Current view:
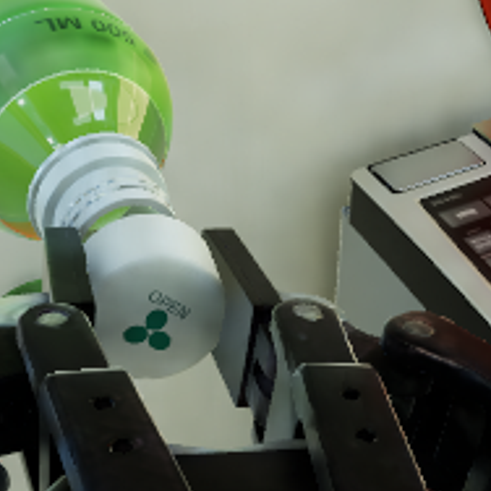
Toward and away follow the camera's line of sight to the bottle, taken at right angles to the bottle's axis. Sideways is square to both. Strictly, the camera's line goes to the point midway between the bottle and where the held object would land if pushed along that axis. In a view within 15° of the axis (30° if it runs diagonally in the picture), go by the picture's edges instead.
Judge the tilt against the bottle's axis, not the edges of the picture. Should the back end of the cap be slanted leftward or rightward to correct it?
It should be slanted rightward.
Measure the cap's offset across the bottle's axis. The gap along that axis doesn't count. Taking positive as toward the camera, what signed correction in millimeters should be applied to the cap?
+3.5 mm
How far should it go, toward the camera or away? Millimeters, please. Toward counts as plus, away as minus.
+3.5 mm
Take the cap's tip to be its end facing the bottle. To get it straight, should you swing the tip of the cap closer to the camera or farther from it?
closer
